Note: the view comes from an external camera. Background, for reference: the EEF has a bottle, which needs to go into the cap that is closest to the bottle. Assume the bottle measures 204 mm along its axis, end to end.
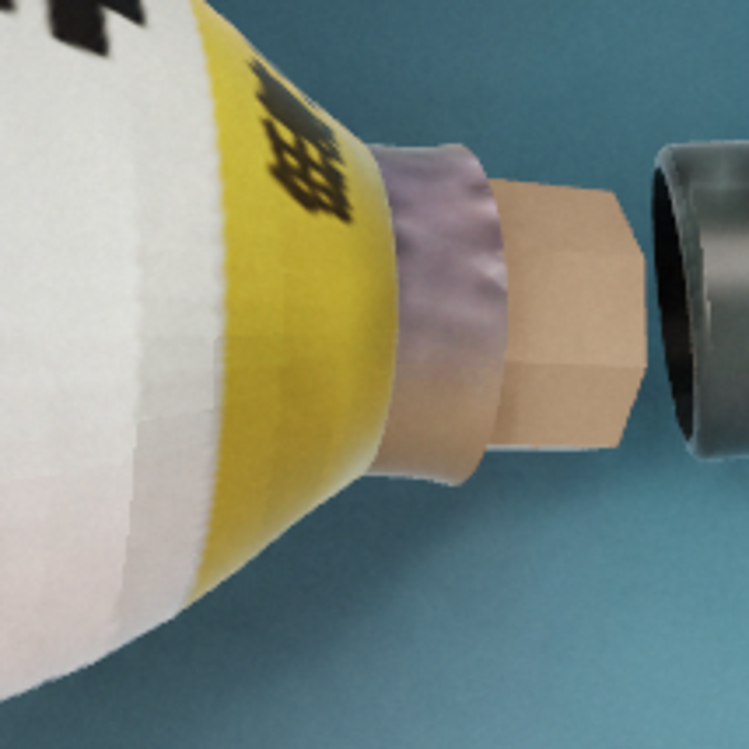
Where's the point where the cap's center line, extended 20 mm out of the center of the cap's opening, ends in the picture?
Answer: [446, 322]
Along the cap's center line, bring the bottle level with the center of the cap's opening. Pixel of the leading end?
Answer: [676, 318]
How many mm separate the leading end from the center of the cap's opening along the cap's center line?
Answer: 7.3 mm
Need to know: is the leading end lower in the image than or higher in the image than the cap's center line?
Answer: lower
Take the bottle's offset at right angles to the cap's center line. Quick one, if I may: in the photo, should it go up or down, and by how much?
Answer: Up, 1.1 mm
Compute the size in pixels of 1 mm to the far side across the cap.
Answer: 1.1
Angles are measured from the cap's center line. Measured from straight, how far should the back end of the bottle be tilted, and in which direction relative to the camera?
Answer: 18.2°, away from the camera
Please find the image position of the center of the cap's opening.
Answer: [672, 306]
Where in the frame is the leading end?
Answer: [595, 324]
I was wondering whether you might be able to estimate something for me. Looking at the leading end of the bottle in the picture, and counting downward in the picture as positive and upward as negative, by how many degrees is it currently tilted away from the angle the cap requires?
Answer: +7.2°
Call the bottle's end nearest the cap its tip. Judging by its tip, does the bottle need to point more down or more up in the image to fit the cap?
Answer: up
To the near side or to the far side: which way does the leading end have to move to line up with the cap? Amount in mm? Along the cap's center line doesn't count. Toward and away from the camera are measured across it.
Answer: Can't tell exactly from this view: somewhere between 7.0 mm to the near side and 7.0 mm to the far side. A closer look or another angle would help.
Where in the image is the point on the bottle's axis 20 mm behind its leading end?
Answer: [363, 311]
